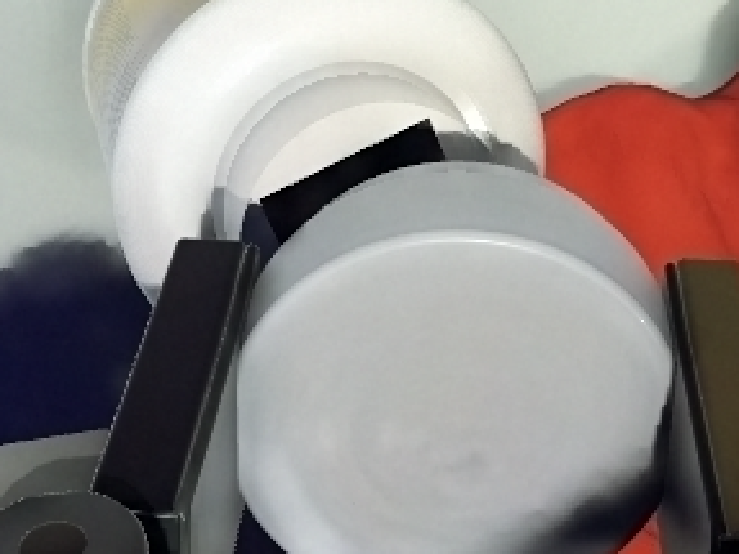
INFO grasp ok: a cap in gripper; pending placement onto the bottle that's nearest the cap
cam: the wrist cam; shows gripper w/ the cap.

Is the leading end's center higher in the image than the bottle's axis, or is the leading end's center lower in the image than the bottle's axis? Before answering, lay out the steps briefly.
Leading end at [457, 329], bottle at [379, 236]
Gap along the axis ≈ 32.6 mm
Pushed straight on, it lands at [378, 216]
Its miss has a component of 19.9 px up in the image
Scale that way ≈ 8.32 px/mm
Offset = 19.9 / 8.32 = 2.4 mm
Final answer: higher
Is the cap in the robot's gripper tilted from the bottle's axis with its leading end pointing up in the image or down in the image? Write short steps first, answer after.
Leading end at [457, 329]
10 mm back along its center line: [456, 394]
If it were straight, that would be at [488, 374]
The difference has a component of 18.8 px down in the image
At about 10.42 px/mm, that's 18.8 / 10.42 = 1.8 mm
Its rear end leans asin(1.8 / 10) = 10° that way, so its leading end points up in the image
Final answer: up
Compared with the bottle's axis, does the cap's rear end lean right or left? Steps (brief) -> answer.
Leading end at [457, 329]
10 mm back along its center line: [456, 394]
If it were straight, that would be at [488, 374]
The difference has a component of 30.9 px left
At about 10.91 px/mm, that's 30.9 / 10.91 = 2.8 mm
Its rear end leans asin(2.8 / 10) = 16° that way, so its leading end points right
Final answer: left
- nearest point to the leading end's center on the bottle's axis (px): [459, 353]
